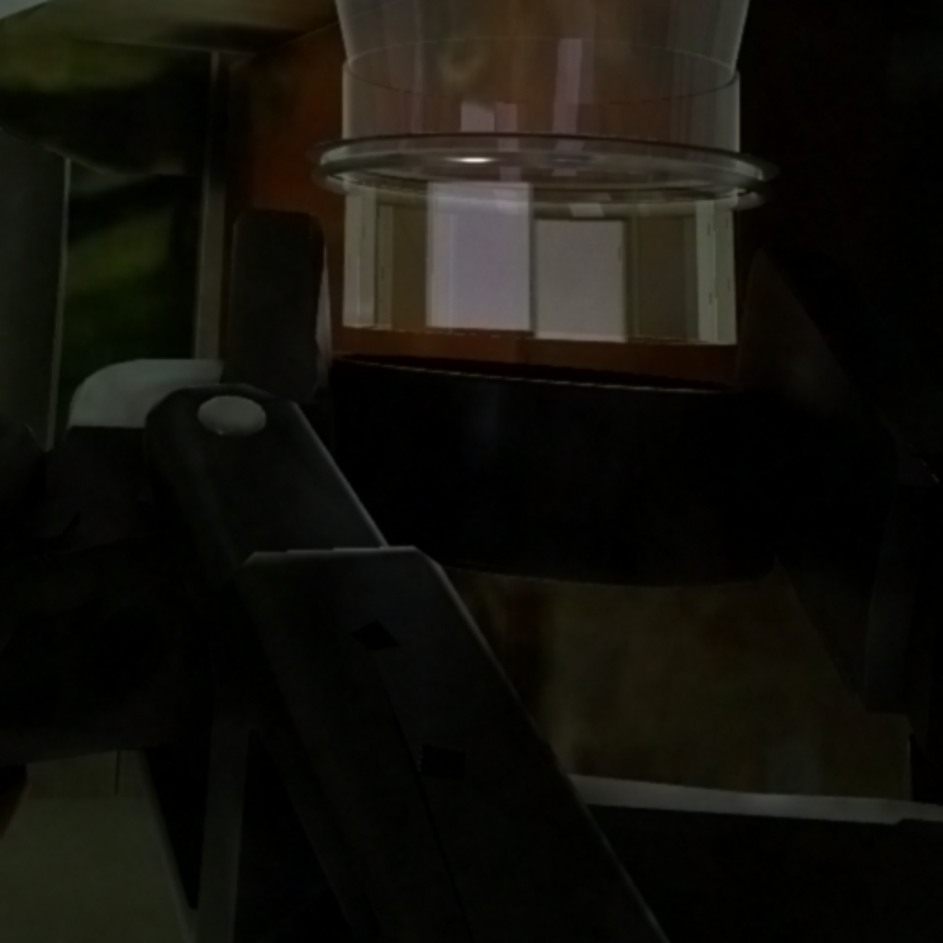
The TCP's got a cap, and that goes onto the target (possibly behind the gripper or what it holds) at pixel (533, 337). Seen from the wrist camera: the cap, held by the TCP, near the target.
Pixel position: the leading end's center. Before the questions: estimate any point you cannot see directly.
(536, 368)

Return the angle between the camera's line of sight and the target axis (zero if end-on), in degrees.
89°

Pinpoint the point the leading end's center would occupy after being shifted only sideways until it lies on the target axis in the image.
(533, 367)

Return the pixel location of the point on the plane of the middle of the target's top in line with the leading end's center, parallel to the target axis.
(537, 338)

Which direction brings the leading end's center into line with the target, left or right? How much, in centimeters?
left, 0.03 cm

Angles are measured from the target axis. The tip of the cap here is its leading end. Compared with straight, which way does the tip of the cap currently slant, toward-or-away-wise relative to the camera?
Toward the camera

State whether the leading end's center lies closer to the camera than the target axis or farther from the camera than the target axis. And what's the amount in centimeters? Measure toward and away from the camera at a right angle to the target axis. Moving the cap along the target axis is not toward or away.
Hard to tell from this view: probably between 0.50 cm closer and 2.20 cm farther. A closer look or another angle would help.
